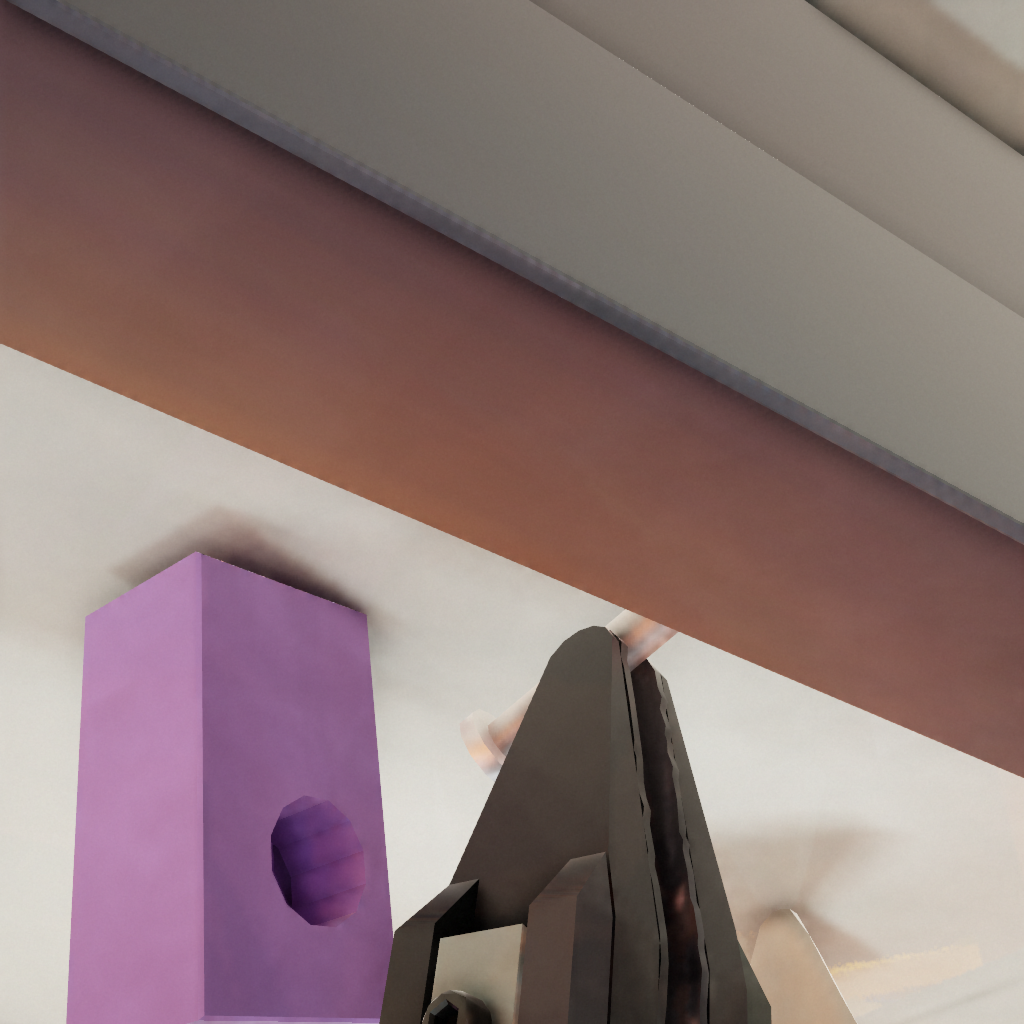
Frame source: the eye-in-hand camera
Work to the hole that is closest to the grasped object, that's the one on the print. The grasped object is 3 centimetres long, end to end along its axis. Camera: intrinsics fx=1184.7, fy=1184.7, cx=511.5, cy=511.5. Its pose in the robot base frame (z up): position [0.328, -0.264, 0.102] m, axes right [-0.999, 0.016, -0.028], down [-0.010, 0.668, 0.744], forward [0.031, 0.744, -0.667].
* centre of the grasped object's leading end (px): (490, 756)
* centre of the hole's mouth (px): (319, 860)
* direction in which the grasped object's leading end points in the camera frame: [-0.74, 0.65, 0.19]
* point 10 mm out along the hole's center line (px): (379, 838)
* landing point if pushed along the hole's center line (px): (310, 826)
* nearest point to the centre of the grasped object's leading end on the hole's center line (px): (502, 792)
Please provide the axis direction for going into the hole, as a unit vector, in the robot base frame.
[0.79, 0.61, 0.00]
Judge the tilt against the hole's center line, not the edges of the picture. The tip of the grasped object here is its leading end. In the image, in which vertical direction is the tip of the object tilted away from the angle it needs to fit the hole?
Down
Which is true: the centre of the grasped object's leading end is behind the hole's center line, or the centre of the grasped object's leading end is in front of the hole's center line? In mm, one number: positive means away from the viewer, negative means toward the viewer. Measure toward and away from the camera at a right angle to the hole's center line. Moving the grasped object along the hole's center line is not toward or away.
0
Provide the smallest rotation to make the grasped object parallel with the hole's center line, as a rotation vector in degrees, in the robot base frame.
[-14, 18, 0]
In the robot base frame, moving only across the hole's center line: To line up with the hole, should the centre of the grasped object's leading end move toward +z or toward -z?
+z
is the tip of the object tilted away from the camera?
no
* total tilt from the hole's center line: 22°
